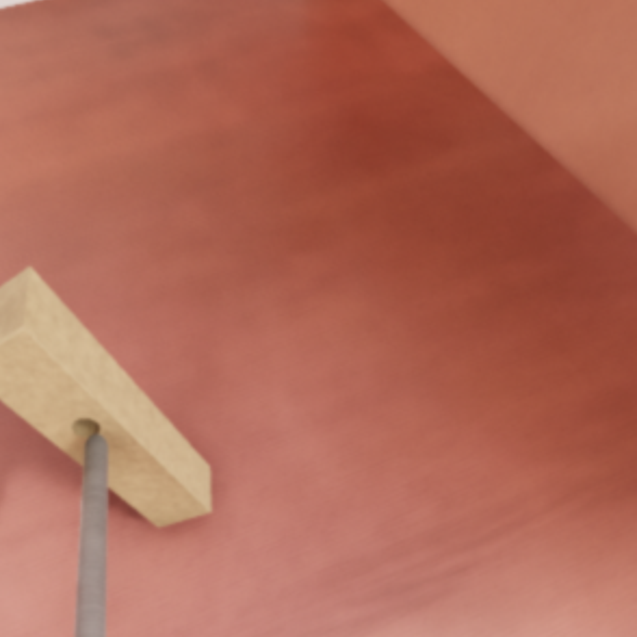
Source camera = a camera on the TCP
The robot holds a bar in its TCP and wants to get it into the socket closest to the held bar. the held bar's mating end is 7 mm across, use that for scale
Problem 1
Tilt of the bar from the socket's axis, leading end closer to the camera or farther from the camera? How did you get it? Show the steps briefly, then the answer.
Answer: If it were straight, the bar would be seen about 53° from end-on
It's seen about 36° from end-on
Its tail end leans 53 - 36 = 17° closer to the camera, so its leading end points farther from the camera
Answer: Farther
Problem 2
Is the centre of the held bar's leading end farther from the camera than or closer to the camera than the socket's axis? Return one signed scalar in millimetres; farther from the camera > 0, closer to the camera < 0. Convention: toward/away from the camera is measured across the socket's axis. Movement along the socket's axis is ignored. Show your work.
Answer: Leading end at (96, 440), socket at (86, 428)
Gap along the axis ≈ 3.0 mm
Pushed straight in, it lands at (96, 432)
Its miss has a component of 3.2 px farther from the camera
Scale that way ≈ 2.21 px/mm
Offset = 3.2 / 2.21 = 1.4 mm
Answer: +1.4
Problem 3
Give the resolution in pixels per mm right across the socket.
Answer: 3.4
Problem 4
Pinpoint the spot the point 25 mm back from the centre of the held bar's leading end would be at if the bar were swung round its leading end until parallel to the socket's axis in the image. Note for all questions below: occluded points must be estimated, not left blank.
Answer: (92, 516)
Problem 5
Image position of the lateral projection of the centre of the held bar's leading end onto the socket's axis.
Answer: (85, 436)
